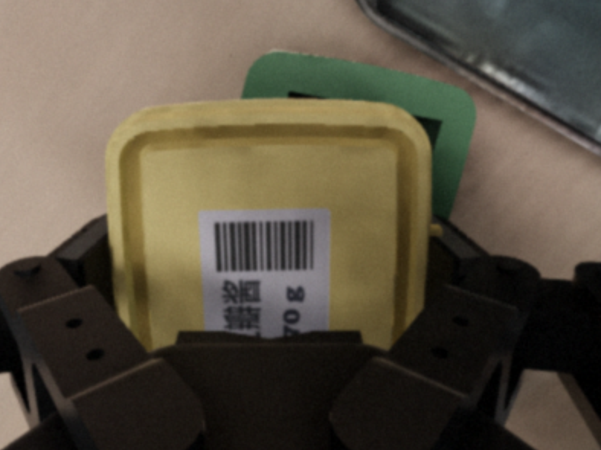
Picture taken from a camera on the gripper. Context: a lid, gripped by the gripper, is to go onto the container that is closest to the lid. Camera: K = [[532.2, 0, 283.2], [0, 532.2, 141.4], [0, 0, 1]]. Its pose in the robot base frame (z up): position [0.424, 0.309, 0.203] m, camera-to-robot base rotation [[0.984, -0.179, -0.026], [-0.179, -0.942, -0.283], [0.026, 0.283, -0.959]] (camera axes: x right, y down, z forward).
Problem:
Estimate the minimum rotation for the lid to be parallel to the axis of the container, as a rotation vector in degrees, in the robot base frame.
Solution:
[1, 0, 0]
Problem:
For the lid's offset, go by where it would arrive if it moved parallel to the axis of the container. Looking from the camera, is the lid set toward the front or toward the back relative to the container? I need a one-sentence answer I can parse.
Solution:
It is set toward the back.
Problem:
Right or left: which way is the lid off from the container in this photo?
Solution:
It's off to the left.
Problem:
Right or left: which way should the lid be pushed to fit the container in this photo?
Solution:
It should be pushed to the right.
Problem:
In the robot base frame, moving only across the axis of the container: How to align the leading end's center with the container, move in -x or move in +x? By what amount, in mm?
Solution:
19 mm +x
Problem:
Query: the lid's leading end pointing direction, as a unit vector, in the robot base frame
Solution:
[0.00, -0.02, -1.00]
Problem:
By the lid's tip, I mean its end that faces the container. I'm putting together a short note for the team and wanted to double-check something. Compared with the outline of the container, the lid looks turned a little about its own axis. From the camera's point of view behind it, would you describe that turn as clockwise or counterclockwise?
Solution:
Counterclockwise
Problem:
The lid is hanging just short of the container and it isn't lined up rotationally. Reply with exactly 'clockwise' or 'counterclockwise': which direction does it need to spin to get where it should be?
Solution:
clockwise
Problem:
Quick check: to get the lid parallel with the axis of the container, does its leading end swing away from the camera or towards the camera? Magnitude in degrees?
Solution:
1° towards
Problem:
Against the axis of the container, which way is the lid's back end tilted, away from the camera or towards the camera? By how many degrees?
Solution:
1° towards
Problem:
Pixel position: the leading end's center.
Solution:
(277, 279)
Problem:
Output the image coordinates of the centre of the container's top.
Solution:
(337, 203)
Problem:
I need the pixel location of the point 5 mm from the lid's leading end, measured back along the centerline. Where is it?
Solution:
(278, 290)
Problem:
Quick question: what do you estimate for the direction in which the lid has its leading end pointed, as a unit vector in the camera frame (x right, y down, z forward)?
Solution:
[-0.03, -0.27, 0.96]
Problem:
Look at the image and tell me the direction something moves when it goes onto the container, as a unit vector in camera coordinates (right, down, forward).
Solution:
[-0.03, -0.28, 0.96]
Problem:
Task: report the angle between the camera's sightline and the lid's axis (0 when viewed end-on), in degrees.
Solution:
30
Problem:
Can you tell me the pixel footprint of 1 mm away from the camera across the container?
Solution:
3.1
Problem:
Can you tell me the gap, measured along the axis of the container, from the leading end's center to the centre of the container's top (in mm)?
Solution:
33
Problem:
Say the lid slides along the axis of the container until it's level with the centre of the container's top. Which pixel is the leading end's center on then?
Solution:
(276, 221)
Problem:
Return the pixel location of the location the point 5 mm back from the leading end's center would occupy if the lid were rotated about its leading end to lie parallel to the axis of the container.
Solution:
(278, 290)
